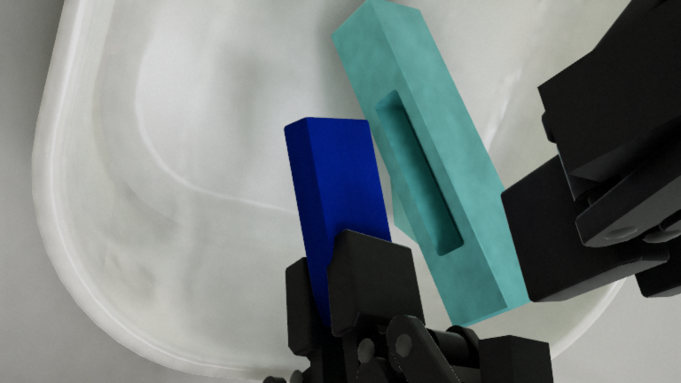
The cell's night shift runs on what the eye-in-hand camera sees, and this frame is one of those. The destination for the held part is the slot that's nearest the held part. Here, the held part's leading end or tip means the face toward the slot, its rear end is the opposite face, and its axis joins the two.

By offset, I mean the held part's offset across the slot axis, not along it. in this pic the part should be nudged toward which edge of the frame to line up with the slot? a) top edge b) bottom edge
a

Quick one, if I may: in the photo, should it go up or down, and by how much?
Up, 9.2 mm

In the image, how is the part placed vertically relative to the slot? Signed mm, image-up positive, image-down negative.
-9.2 mm

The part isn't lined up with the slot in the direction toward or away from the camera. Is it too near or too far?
Too near

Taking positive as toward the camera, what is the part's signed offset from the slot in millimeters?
+0.9 mm

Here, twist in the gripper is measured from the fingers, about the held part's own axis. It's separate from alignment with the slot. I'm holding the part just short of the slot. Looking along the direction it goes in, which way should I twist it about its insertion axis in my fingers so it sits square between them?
Counterclockwise

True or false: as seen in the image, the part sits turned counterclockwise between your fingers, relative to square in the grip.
False

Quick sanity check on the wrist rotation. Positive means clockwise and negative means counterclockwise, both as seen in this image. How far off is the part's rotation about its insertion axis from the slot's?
15°
